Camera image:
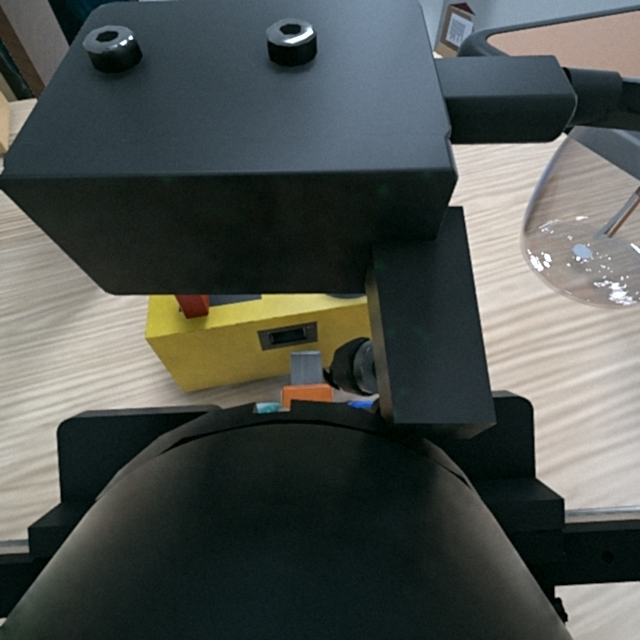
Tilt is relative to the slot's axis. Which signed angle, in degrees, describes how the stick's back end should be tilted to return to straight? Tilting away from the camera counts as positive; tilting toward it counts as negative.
-20°
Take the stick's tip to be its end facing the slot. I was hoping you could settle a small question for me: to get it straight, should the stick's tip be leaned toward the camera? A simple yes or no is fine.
No
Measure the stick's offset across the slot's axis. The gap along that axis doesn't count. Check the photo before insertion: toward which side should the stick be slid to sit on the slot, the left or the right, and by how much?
The left, 6 mm
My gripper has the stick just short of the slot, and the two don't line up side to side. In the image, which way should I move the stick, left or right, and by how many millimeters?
Left, 6 mm
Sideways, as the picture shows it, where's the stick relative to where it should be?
Too far right
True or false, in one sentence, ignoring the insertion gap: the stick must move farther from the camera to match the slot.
False, it must not move farther from the camera.
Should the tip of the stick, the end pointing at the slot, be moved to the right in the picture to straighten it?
No
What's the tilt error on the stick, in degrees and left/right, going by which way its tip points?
9° right
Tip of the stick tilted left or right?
Right
